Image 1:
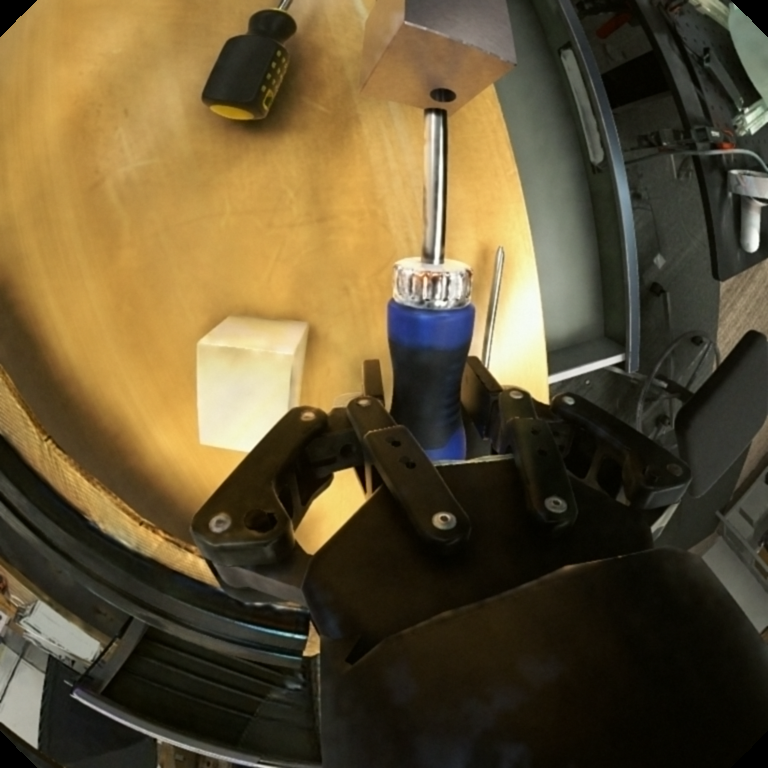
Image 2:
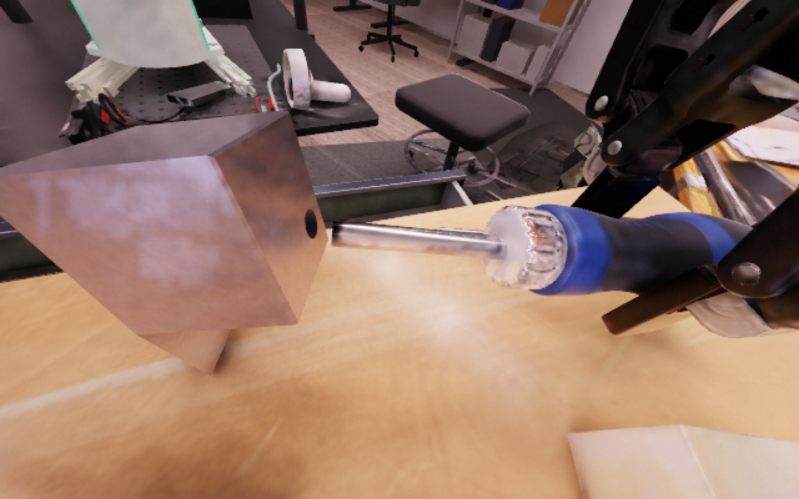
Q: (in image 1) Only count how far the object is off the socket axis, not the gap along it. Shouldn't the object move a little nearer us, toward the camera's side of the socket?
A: Yes
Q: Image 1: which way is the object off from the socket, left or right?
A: left
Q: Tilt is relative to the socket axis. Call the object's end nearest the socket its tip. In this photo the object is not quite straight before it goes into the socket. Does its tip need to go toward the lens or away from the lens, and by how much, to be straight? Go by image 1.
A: Away from the lens, 19°
